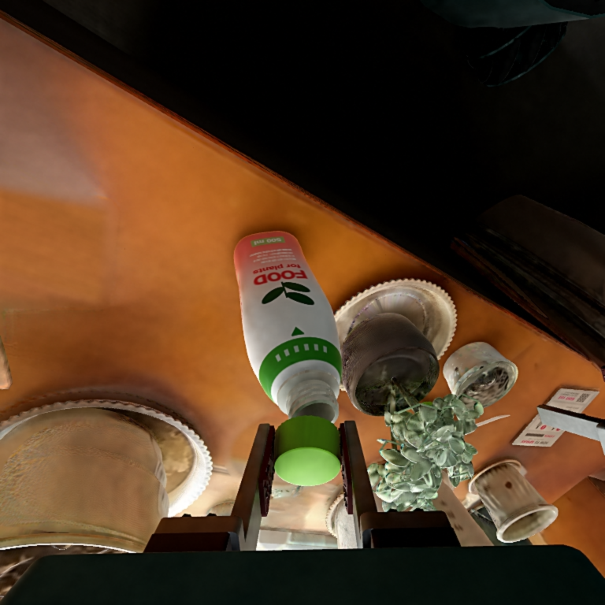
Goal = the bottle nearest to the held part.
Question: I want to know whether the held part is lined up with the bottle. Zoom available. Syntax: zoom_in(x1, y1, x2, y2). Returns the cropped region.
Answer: zoom_in(270, 380, 380, 490)
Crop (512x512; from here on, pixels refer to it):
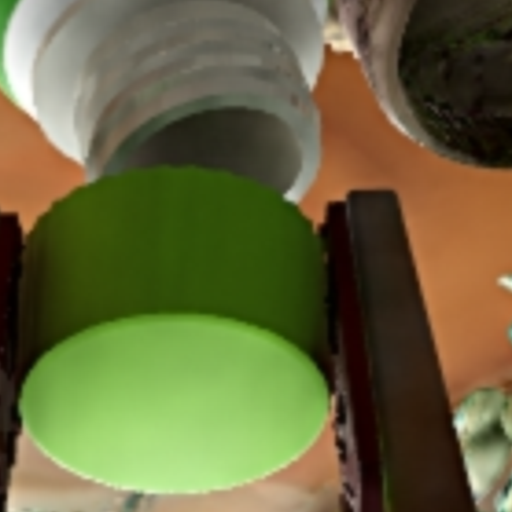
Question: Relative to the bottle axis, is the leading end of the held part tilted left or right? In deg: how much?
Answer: right, 12 degrees
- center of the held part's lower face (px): (172, 265)
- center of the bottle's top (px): (211, 174)
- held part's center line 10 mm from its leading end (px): (173, 351)
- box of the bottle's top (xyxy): [99, 92, 320, 250]
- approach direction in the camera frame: [-0.21, -0.53, 0.82]
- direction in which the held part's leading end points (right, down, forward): [0.00, -0.55, 0.83]
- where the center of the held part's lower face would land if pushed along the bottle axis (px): (153, 195)
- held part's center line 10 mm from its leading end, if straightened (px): (195, 349)
